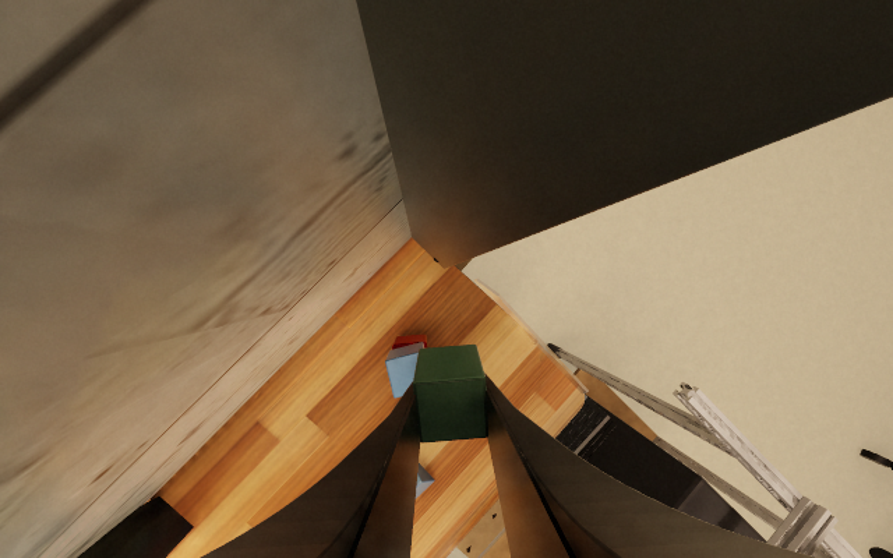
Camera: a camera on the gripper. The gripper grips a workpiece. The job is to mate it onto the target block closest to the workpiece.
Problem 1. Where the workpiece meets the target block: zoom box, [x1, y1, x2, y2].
[340, 260, 530, 450]
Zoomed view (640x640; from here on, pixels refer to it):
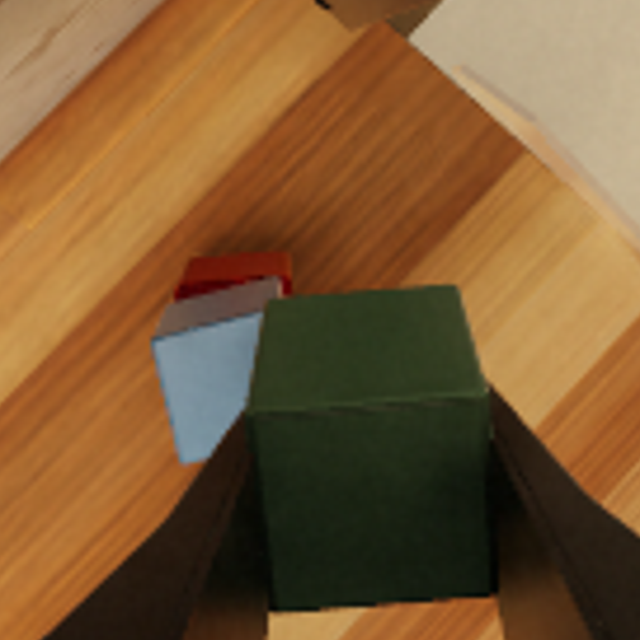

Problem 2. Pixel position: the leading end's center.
(368, 374)

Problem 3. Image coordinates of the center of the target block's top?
(229, 387)

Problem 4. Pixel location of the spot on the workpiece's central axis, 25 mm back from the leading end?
(374, 487)

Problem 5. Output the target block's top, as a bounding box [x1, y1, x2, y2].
[148, 306, 309, 468]

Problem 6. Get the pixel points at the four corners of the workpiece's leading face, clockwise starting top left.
(263, 295), (459, 279), (468, 449), (282, 464)

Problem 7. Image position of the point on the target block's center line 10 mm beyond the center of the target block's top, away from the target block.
(227, 404)

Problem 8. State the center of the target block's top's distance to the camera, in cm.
20.8 cm

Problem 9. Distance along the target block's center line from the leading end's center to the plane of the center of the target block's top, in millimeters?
Unclear at this size: probably 56 to 78 mm. A closer look would help.

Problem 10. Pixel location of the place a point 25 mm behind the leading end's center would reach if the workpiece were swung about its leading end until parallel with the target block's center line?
(390, 446)

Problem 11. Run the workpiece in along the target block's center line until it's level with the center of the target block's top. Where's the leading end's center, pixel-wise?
(338, 275)

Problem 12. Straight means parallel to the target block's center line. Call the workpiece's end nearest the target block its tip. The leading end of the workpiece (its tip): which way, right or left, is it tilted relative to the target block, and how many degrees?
Right, 5°

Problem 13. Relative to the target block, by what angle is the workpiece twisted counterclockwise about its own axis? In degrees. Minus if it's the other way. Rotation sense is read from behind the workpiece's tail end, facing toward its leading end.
-8

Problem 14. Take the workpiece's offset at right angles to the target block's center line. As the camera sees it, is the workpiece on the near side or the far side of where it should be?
the near side

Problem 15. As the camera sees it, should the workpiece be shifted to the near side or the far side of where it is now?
the far side

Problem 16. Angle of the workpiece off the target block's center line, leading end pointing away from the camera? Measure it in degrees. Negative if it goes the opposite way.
-12

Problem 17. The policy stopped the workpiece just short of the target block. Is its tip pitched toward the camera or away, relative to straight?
Its tip is pitched toward the camera.

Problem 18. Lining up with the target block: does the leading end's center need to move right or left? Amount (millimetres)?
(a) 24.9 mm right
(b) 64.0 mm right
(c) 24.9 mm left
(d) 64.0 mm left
c

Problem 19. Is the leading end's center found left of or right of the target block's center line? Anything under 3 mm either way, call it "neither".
right
